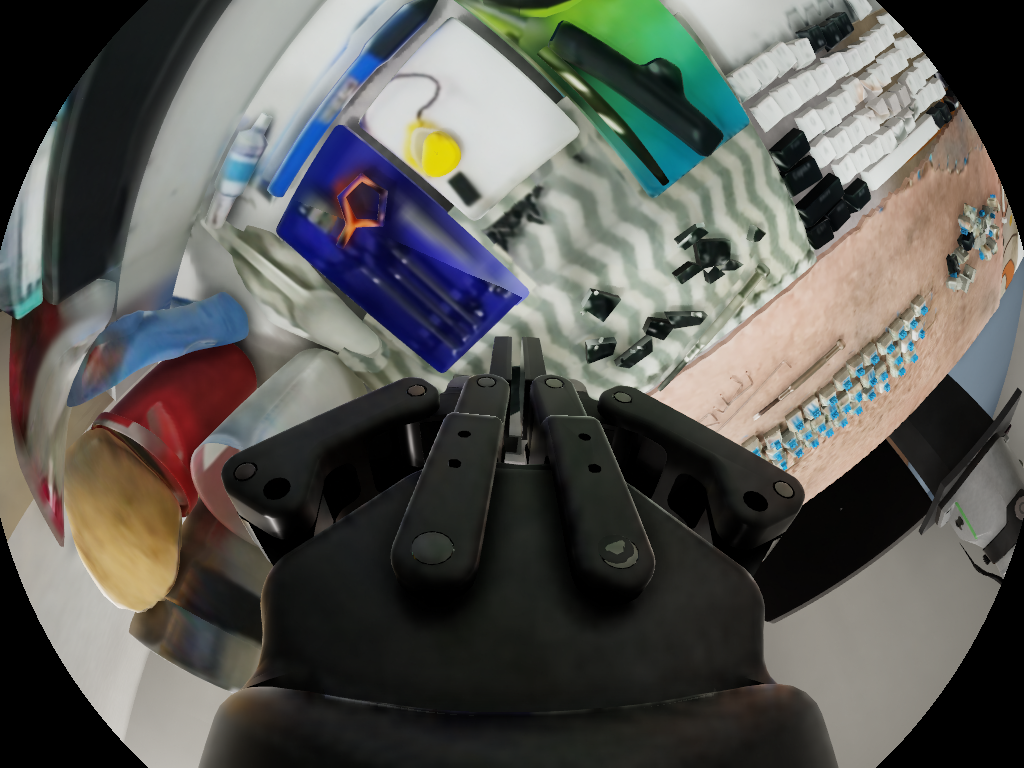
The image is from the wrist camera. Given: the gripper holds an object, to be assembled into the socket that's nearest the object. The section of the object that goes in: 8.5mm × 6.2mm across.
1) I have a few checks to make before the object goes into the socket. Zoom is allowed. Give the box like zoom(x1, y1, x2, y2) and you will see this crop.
zoom(440, 350, 590, 500)
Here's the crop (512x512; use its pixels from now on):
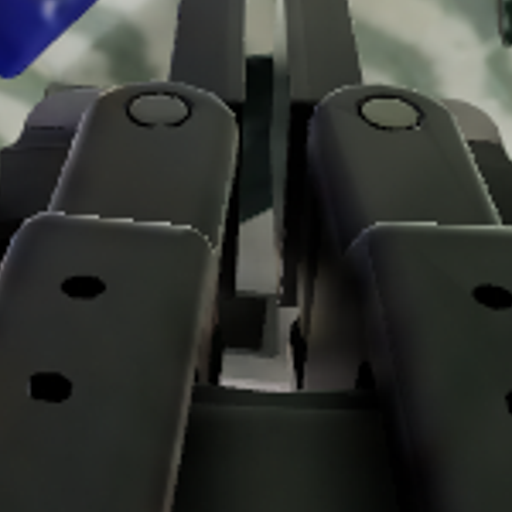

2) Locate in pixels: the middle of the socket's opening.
[222, 319]

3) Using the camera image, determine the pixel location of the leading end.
[238, 210]

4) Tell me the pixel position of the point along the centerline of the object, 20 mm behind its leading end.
[254, 73]

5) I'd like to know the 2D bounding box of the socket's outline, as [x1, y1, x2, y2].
[172, 289, 269, 351]

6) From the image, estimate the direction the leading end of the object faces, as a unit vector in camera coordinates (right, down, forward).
[-0.09, 0.82, 0.56]

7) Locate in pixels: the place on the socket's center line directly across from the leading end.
[235, 209]

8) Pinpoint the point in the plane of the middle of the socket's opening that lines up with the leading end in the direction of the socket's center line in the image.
[225, 320]

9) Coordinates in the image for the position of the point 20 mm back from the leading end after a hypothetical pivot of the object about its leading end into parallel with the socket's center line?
[254, 74]

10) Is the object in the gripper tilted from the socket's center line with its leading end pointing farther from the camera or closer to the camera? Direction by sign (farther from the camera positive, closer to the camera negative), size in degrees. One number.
-0.7

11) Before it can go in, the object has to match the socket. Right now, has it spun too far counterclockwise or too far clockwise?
counterclockwise

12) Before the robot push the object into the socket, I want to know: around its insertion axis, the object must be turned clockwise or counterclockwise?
Clockwise

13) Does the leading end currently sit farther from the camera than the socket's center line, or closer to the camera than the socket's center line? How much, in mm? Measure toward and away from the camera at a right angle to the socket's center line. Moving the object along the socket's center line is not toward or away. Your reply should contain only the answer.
Closer, 0.1 mm

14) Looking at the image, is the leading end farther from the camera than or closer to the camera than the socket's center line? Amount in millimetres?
Closer, 0.1 mm

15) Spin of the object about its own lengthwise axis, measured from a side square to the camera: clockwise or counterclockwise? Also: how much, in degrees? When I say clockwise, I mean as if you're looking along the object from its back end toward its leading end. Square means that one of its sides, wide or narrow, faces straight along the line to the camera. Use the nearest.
Counterclockwise, 27.5°

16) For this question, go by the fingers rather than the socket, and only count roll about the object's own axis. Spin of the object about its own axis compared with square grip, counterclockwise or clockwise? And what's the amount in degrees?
Counterclockwise, 24.3°
